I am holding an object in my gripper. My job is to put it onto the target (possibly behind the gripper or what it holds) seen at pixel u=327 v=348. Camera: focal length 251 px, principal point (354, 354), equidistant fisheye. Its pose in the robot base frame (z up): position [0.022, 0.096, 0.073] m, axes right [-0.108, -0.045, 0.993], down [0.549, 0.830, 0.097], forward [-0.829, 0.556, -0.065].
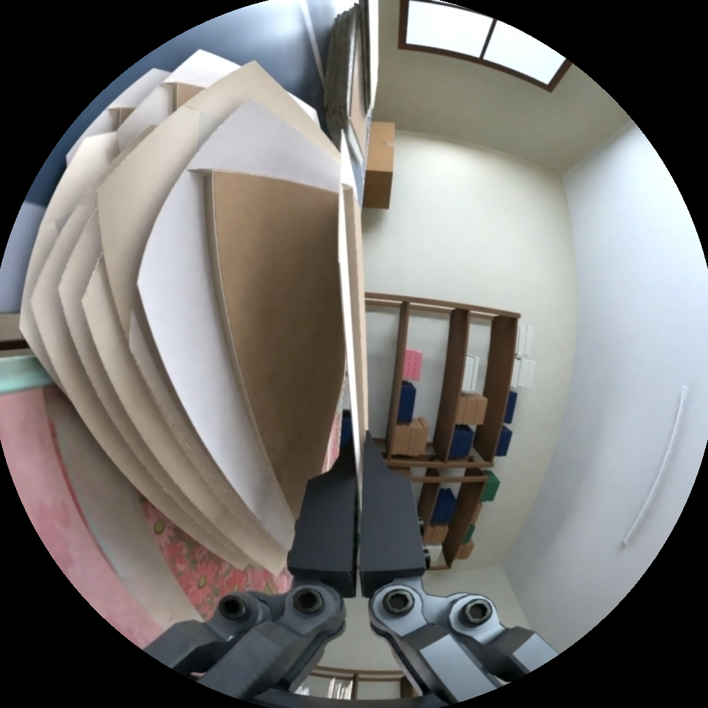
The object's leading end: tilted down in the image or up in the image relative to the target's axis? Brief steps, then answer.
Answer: Leading end at (361, 348)
10 mm back along its center line: (376, 348)
If it were straight, that would be at (376, 349)
The difference has a component of 1.9 px up in the image
At about 1.52 px/mm, that's 1.9 / 1.52 = 1.2 mm
Its rear end leans asin(1.2 / 10) = 7° that way, so its leading end points down in the image
=> down
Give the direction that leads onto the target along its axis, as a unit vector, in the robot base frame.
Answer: [0.00, 0.00, -1.00]
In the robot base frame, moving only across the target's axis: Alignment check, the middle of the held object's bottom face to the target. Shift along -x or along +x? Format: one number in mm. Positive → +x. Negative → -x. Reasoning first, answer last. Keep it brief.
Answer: Move down in the image ≈ 1.8 mm, along [0.54, 0.84, 0.00]
Move farther from the camera ≈ -16.0 mm, along [-0.84, 0.54, 0.00]
x: 1.8 × 0.54 + -16.0 × -0.84 = 14.4 mm
=> 14.4
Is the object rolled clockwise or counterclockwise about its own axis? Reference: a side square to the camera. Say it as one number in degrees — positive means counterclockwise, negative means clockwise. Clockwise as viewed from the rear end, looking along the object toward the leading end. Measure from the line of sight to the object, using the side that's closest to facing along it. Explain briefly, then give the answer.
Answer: Across its leading end, its midline runs from (351, 174) to (365, 449)
Square to the camera, that would run from (355, 204) to (364, 493)
So it's rolled about 30° counterclockwise
=> 30
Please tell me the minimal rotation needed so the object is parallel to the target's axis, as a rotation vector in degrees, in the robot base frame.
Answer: [-6, 4, 0]
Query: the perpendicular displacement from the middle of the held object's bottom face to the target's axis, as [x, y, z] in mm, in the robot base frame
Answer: [14.5, -7.1, 0.0]
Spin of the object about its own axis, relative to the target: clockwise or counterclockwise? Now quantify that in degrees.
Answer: 2° clockwise
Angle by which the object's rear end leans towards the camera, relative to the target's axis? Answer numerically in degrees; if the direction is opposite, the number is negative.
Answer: -1
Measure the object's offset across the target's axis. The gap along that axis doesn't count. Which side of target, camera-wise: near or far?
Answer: Far.
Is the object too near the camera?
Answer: No
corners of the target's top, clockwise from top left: (212, 165), (351, 196), (344, 373), (307, 543)
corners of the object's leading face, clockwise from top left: (320, 67), (356, 192), (365, 380), (364, 564)
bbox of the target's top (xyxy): [212, 165, 351, 543]
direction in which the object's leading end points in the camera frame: [-1.00, 0.03, 0.06]
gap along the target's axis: 19.4 mm
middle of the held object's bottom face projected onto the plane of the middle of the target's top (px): (332, 345)
